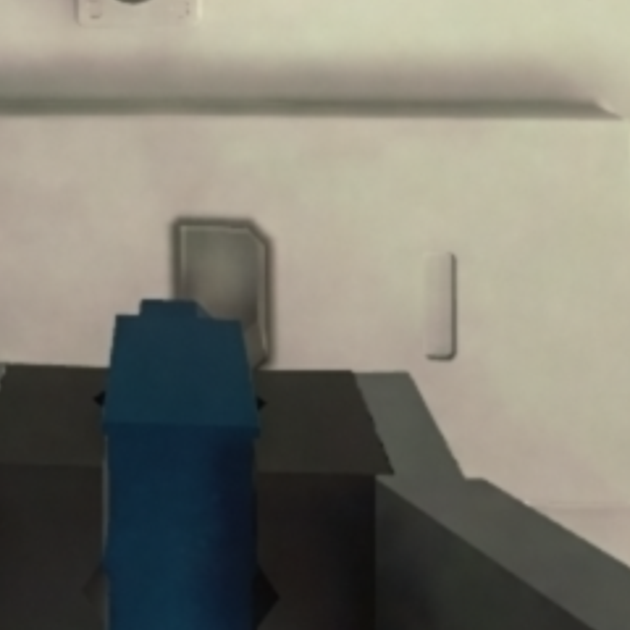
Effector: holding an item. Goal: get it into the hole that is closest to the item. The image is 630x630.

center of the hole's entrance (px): [223, 301]
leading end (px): [177, 378]
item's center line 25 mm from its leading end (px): [181, 555]
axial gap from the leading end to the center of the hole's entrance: 26 mm
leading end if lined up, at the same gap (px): [237, 411]
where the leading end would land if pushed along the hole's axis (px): [177, 276]
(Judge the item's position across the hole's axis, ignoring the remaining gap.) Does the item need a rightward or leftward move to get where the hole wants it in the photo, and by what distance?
Rightward, 6 mm
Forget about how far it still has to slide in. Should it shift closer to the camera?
No
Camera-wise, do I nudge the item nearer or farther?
farther
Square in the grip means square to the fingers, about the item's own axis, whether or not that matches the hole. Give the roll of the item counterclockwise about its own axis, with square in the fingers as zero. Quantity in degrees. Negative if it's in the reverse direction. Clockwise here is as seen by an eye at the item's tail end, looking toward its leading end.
-0.2
